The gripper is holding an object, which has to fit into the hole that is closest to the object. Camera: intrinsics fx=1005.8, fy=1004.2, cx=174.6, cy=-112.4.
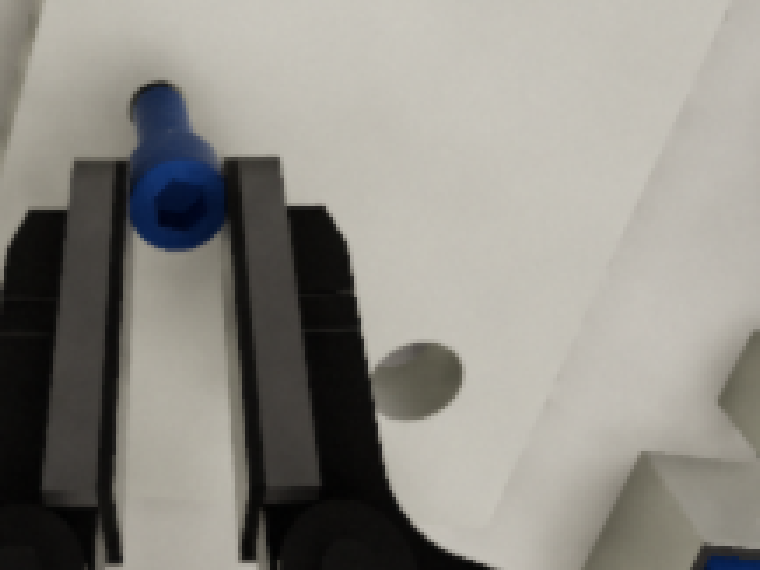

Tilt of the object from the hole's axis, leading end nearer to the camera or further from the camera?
further

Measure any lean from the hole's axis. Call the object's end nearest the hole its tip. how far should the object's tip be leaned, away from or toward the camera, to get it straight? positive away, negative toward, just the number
-6.1°

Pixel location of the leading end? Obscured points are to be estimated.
(159, 110)

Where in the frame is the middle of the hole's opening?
(158, 109)

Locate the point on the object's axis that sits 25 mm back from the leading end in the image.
(177, 198)

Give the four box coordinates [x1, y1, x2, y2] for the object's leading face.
[132, 85, 186, 135]

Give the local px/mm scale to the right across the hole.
6.8

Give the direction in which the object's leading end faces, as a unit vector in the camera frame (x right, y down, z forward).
[-0.10, -0.21, 0.97]

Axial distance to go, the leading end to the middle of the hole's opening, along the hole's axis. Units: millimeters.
2.8 mm

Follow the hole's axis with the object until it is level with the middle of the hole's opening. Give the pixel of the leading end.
(157, 100)

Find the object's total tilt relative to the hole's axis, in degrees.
6.1 deg
